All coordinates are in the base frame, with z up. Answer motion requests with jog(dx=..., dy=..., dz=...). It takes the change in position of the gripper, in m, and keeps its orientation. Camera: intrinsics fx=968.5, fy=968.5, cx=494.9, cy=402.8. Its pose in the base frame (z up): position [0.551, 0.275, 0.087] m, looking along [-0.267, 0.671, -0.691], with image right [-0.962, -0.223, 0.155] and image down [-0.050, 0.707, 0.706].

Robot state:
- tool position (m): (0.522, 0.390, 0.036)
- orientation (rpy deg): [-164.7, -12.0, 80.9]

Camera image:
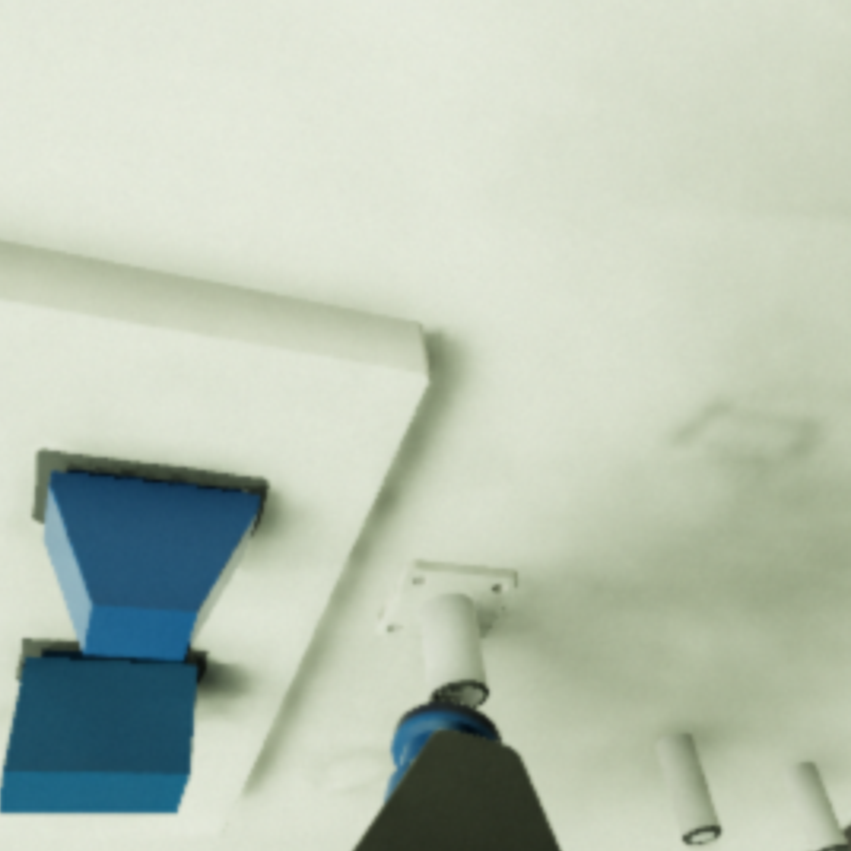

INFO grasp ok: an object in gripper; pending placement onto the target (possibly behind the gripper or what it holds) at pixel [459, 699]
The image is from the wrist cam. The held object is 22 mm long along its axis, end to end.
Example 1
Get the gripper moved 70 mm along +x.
jog(dx=0.070, dy=0.000, dz=0.000)
